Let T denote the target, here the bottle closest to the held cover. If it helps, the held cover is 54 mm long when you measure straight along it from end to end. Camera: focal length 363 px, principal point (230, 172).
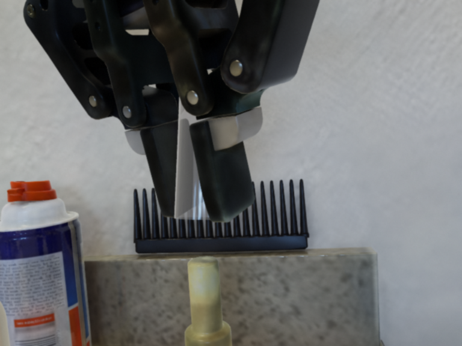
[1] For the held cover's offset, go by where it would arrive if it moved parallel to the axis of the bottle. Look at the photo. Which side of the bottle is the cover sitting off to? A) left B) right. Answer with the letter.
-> B

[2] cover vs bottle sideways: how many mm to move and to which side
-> 1 mm, left

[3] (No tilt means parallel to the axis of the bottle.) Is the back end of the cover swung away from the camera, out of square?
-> Yes

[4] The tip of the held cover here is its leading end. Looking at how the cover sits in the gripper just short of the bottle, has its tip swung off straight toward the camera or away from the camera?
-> Its tip has swung 8° toward the camera.

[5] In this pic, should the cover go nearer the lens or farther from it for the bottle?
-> Nearer

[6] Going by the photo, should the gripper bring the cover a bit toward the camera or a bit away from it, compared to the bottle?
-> A bit toward the camera, 2 mm.

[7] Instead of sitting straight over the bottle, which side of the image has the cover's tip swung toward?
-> Left
